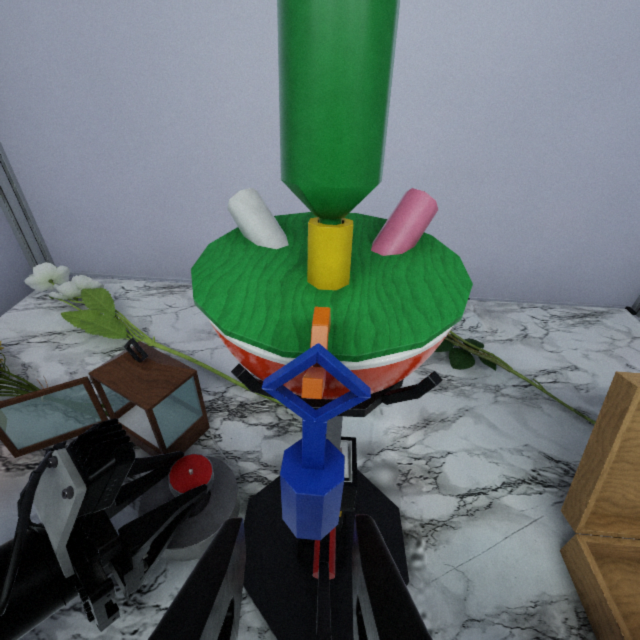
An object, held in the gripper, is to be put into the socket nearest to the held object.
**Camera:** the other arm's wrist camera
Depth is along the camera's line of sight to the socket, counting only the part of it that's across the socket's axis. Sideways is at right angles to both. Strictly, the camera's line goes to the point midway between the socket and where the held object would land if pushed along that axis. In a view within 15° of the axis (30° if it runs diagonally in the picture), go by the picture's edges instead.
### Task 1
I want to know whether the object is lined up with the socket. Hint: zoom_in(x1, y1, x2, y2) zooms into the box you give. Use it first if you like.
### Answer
zoom_in(140, 450, 260, 570)
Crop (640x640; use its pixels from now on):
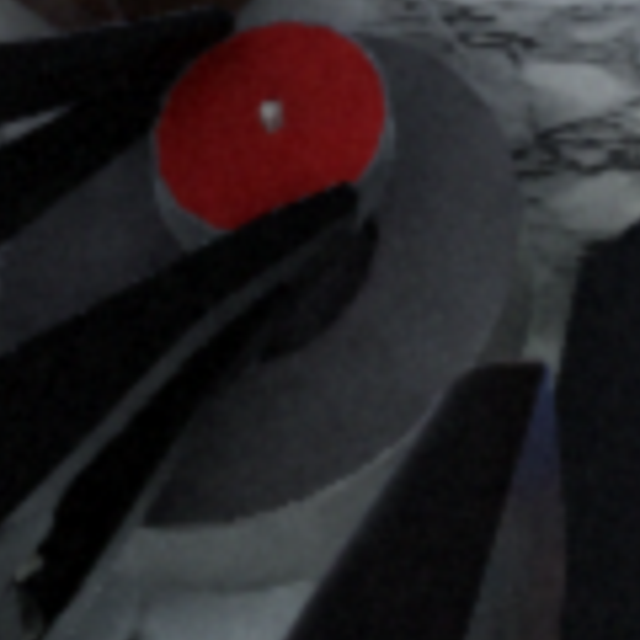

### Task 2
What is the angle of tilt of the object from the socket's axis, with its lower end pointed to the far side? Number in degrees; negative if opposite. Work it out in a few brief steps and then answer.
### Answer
Lower end at x=277, y=162
20 mm back along its center line: x=270, y=105
If it were straight, that would be at x=256, y=97
The difference has a component of 12.2 px to the near side
At about 5.06 px/mm, that's 12.2 / 5.06 = 2.4 mm
Its upper end leans asin(2.4 / 20) = 7° that way, so its lower end points to the far side
=> 7

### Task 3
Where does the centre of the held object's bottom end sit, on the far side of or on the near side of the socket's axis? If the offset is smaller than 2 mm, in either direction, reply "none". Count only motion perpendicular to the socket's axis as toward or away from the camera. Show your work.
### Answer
Lower end at x=277, y=162, socket at x=263, y=252
Gap along the axis ≈ 22.0 mm
Pushed straight in, it lands at x=298, y=229
Its miss has a component of 5.4 px to the far side
Scale that way ≈ 4.99 px/mm
Offset = 5.4 / 4.99 = 1.1 mm
=> none

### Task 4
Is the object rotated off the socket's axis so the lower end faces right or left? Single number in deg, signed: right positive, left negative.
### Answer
-4
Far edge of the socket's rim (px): x=233, y=160
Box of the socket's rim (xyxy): [145, 147, 379, 367]
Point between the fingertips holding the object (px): x=286, y=118
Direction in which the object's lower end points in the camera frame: [-0.16, 0.76, 0.63]
